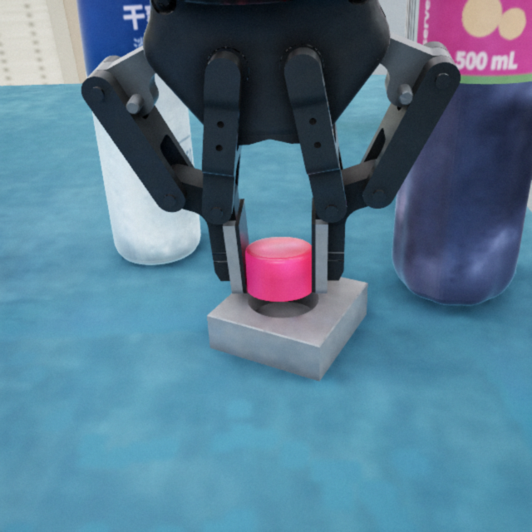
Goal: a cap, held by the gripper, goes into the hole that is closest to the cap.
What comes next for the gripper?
Tilt the cap's top 6° to the near side, pivoting on its leading end. Shift the cap 1.1 mm right and 2.1 mm to the near side. Then push it straight in.

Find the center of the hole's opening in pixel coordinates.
(283, 298)

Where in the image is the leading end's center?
(280, 287)

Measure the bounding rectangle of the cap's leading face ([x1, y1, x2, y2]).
[246, 274, 313, 301]

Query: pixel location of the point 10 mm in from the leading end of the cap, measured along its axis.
(279, 266)

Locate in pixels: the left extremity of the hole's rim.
(247, 299)

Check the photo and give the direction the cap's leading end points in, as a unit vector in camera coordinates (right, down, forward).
[0.03, 0.93, 0.38]

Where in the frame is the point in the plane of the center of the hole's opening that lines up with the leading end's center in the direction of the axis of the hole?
(280, 295)

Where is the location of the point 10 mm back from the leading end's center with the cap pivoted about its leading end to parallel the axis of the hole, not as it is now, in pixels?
(279, 267)

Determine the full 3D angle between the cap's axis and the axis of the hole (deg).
6°
